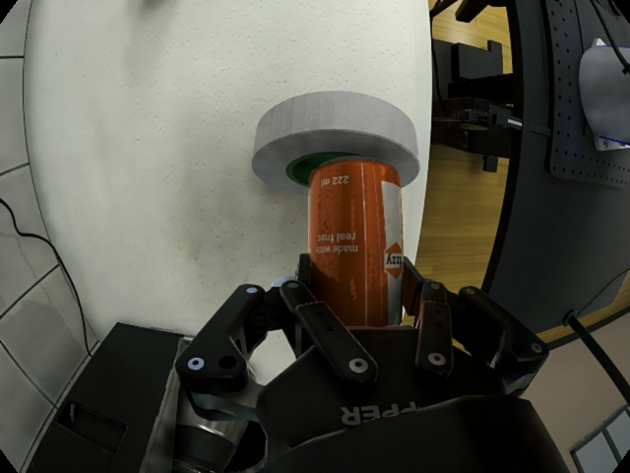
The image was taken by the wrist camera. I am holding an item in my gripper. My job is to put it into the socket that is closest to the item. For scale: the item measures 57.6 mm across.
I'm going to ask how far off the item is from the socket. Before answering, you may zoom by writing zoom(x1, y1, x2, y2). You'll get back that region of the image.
zoom(240, 70, 540, 370)
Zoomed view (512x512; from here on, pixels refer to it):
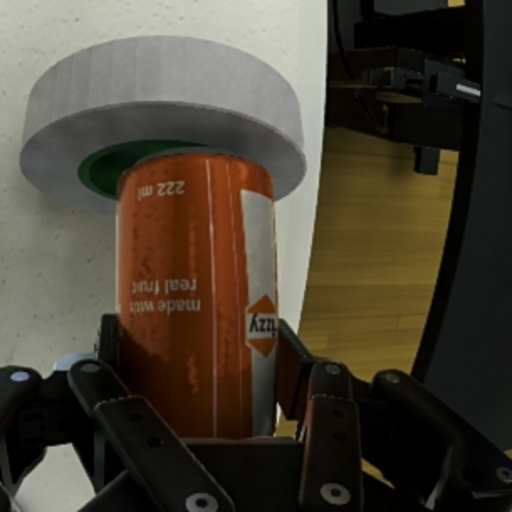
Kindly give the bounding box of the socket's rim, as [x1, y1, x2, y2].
[88, 145, 237, 203]
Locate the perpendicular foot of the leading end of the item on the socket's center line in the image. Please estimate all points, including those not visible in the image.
(162, 189)
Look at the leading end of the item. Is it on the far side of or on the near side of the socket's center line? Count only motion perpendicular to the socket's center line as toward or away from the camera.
Near side
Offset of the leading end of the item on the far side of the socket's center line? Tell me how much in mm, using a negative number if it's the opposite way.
-21.3
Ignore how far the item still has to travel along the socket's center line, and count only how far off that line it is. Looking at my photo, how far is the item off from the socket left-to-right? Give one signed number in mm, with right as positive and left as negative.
+12.5 mm
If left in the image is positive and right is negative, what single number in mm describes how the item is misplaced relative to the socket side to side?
-12.5 mm
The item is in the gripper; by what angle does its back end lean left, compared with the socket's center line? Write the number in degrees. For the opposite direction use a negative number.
-2
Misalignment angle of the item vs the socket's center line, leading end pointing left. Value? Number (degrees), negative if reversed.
2
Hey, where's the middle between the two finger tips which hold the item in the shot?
(191, 335)
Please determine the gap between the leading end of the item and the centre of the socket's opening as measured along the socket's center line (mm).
5.0
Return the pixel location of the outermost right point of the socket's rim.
(237, 180)
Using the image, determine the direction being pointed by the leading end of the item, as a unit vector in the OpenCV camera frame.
[0.01, -1.00, 0.09]
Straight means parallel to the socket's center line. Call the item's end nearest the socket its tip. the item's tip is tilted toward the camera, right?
yes
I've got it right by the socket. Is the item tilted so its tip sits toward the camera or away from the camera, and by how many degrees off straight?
Tip toward the camera, 4°
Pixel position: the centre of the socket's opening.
(162, 178)
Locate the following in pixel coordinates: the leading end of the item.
(194, 169)
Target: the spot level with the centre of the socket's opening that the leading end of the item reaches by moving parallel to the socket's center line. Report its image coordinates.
(194, 157)
